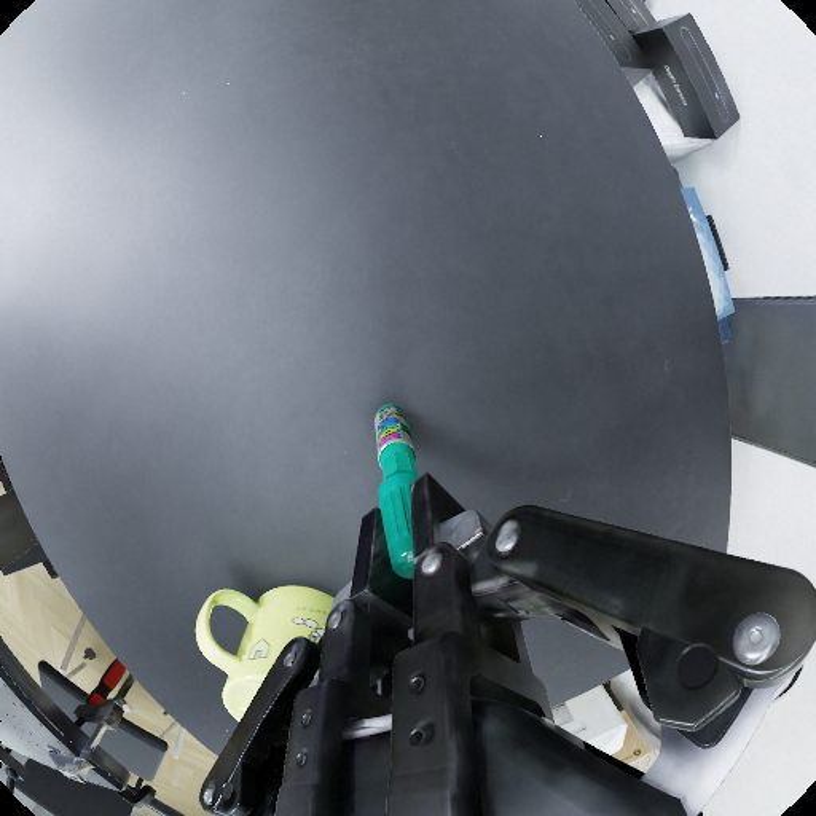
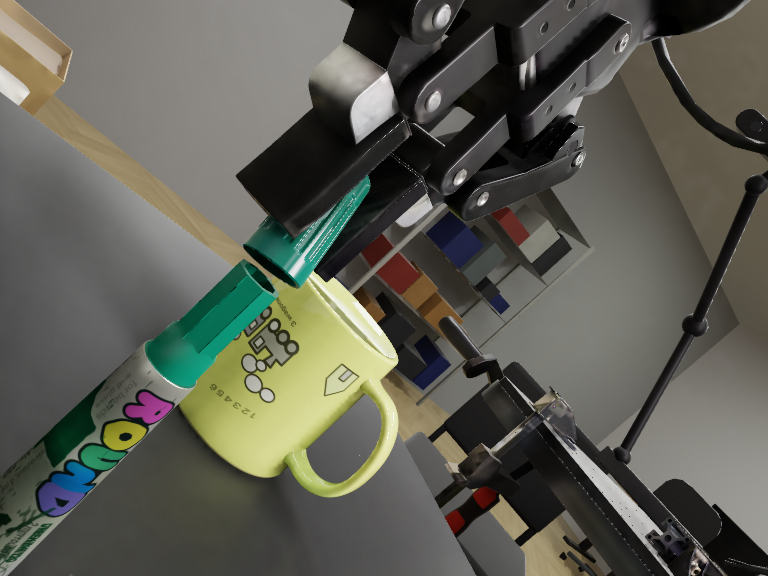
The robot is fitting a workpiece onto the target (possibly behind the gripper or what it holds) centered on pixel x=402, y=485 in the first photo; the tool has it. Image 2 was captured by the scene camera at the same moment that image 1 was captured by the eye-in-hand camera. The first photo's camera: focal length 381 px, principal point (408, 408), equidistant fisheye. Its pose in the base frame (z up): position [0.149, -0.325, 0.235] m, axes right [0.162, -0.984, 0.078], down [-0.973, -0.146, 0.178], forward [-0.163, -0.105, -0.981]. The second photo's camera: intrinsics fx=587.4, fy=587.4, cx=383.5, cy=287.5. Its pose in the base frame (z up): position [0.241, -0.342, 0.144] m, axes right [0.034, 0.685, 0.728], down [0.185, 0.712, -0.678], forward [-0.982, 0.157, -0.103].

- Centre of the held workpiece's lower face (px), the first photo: (402, 490)
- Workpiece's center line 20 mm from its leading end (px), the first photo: (411, 535)
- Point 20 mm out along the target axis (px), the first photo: (406, 510)
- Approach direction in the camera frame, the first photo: [-0.08, -0.18, 0.98]
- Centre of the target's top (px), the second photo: (260, 278)
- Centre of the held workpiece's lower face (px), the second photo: (271, 267)
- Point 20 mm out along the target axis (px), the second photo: (319, 221)
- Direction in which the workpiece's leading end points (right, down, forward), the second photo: [-0.57, 0.79, -0.23]
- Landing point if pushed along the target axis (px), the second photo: (260, 278)
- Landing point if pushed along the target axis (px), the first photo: (401, 486)
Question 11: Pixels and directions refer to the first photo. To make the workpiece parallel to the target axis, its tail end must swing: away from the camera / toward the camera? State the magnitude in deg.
Toward, 22.2 degrees
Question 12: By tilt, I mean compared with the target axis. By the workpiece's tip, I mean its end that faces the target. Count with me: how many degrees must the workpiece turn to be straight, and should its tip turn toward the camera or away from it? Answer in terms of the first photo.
22.2 degrees, away from the camera.
